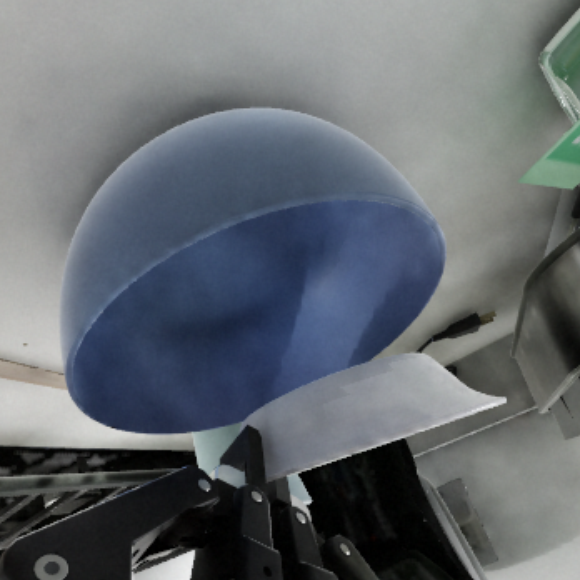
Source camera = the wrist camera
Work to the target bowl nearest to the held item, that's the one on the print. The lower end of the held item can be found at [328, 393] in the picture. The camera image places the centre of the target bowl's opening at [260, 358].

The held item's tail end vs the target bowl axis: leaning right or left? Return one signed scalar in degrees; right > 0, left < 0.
-3
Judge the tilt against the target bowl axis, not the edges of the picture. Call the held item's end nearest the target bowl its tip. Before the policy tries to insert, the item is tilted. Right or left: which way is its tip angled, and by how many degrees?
Right, 3 degrees
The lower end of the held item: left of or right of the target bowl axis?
right
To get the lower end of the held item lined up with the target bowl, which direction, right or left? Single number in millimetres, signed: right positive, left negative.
-23
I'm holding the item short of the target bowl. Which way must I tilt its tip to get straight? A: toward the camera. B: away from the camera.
B
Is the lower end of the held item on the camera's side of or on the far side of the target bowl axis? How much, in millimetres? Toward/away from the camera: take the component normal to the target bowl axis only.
23 mm to the far side
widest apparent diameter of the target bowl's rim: 393 px
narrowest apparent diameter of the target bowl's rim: 190 px
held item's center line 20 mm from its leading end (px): [342, 431]
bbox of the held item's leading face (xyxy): [241, 349, 424, 426]
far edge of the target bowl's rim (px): [288, 404]
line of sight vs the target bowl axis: 65°
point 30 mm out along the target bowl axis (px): [283, 414]
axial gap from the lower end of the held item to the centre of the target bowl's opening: 23 mm
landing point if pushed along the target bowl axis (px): [312, 355]
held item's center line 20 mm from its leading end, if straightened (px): [344, 429]
